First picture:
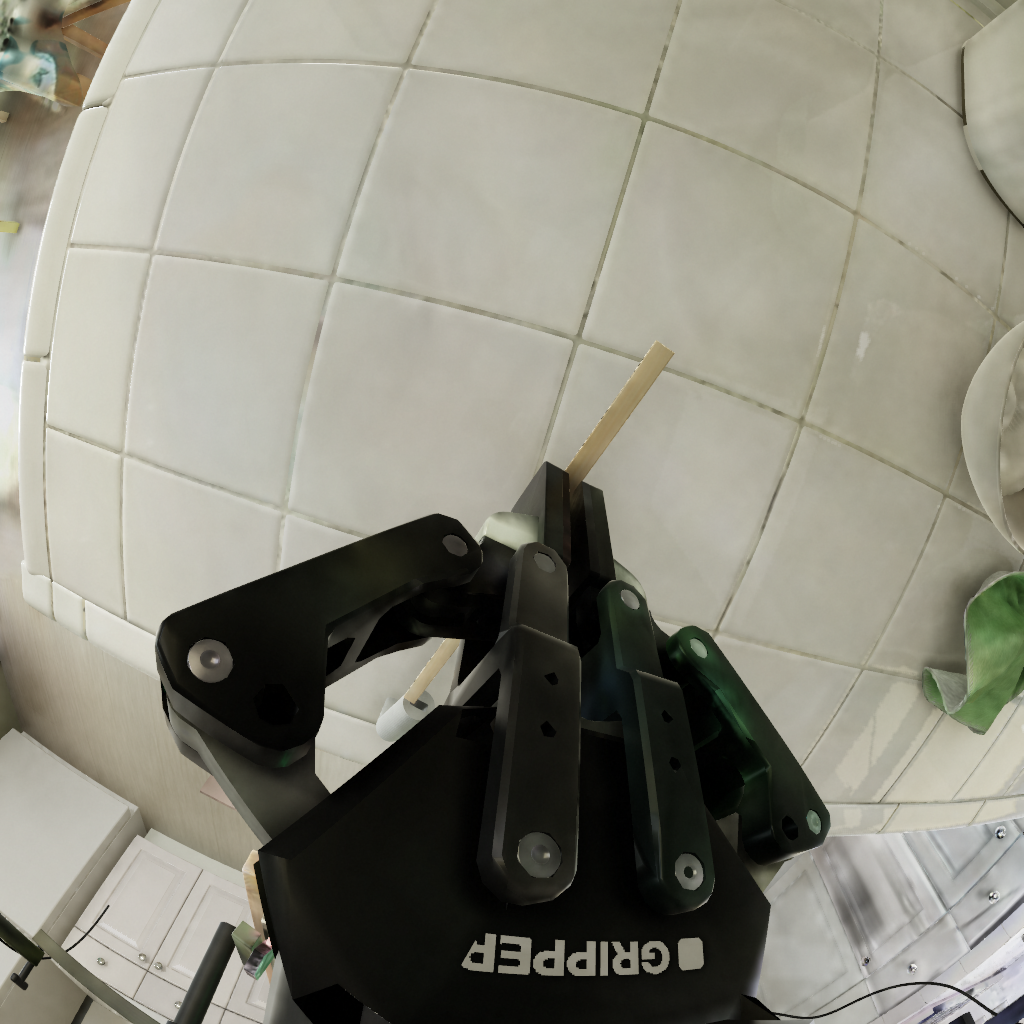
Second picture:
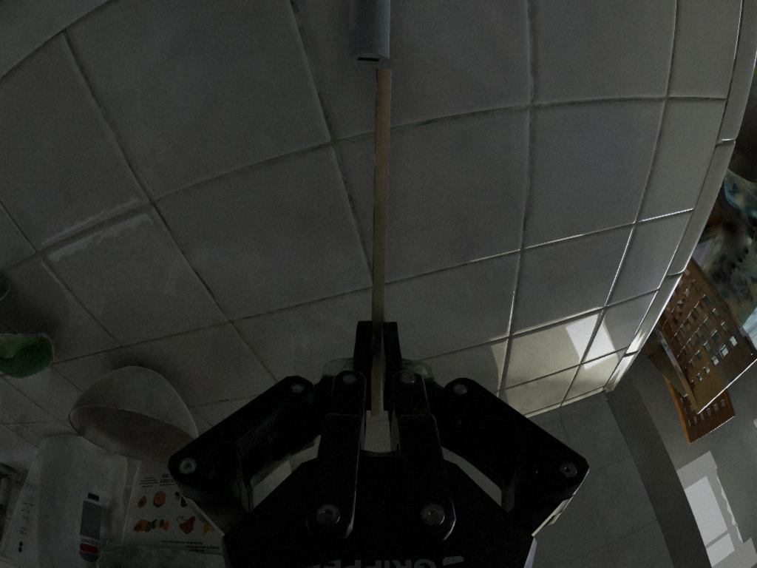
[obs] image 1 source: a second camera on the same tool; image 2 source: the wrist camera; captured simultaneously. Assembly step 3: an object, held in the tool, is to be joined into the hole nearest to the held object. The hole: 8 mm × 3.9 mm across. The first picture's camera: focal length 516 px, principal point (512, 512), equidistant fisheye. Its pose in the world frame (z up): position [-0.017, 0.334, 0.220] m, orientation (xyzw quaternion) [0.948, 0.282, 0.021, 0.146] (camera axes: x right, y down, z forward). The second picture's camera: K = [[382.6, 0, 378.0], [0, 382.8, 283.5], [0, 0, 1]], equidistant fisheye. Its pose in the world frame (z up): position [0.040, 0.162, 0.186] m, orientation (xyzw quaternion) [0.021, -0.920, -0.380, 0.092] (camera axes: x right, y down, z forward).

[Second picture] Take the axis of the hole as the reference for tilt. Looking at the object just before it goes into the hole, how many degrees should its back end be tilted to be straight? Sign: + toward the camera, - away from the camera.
+12.3°
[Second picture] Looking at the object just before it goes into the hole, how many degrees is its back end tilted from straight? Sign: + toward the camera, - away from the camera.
-12.3°
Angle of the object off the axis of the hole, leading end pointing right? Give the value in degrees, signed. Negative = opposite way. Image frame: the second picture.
-0.1
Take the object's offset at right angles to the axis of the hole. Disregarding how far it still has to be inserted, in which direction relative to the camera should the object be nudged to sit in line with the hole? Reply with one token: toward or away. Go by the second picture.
away
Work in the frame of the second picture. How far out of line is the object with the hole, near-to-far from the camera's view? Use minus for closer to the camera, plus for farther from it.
-0.8 mm
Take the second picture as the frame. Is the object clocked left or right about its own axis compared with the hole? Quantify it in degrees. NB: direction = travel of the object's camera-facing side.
6.1° right
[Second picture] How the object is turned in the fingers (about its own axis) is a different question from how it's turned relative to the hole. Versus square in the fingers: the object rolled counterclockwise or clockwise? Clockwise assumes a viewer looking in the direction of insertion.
clockwise
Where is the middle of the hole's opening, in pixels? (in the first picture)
(419, 704)
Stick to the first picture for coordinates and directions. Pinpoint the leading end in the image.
(409, 699)
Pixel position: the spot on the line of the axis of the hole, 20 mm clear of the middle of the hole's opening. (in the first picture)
(434, 692)
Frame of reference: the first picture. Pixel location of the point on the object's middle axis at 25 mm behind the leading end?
(430, 671)
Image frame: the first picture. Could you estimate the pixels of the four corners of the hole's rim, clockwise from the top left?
(412, 696), (428, 705), (425, 712), (409, 703)
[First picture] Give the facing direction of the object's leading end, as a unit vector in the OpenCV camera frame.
[-0.47, 0.70, 0.53]
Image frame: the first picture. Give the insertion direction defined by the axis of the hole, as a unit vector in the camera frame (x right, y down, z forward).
[-0.45, 0.56, 0.69]
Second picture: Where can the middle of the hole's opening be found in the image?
(368, 59)
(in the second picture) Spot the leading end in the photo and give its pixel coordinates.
(383, 68)
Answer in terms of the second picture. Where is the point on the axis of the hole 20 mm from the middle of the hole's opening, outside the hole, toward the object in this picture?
(367, 110)
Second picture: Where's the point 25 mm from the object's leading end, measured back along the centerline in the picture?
(382, 134)
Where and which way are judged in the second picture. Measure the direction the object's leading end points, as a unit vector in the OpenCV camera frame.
[0.02, -0.88, -0.47]
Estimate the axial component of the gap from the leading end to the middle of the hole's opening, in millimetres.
3.8
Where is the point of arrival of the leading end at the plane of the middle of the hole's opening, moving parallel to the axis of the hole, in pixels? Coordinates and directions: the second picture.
(384, 59)
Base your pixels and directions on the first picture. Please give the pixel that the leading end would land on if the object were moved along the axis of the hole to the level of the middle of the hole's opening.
(406, 701)
